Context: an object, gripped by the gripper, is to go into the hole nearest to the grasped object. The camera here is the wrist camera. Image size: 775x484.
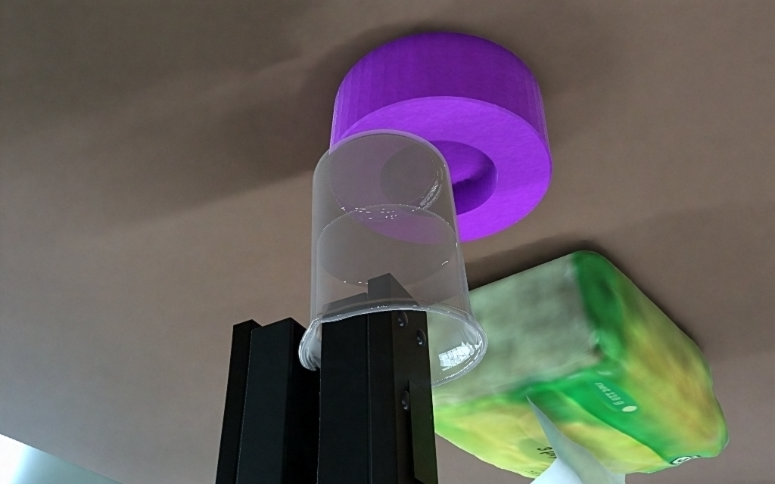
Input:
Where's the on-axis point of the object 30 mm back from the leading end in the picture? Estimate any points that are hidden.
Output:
[387, 271]
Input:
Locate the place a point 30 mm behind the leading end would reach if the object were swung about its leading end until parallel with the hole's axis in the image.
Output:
[375, 274]
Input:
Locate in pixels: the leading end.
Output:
[380, 172]
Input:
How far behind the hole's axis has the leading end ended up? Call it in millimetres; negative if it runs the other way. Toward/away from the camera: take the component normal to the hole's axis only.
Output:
-23.9
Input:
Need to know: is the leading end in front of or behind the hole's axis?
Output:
in front
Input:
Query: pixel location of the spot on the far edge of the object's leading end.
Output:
[382, 213]
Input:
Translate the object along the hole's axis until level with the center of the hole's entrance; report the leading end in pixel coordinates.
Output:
[383, 122]
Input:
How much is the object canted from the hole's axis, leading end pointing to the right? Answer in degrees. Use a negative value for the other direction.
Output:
-5
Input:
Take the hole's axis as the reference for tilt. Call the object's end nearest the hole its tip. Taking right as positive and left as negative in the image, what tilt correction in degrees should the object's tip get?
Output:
5°
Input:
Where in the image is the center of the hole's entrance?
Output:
[438, 181]
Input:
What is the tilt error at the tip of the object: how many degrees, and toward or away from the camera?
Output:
2° away from the camera
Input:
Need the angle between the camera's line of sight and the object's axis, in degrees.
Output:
47°
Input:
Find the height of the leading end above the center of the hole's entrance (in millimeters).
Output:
17.5 mm
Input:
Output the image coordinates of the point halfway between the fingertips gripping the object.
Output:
[329, 333]
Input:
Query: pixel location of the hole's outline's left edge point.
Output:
[379, 181]
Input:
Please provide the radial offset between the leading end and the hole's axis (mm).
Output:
28.5 mm
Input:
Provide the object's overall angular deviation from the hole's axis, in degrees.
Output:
5°
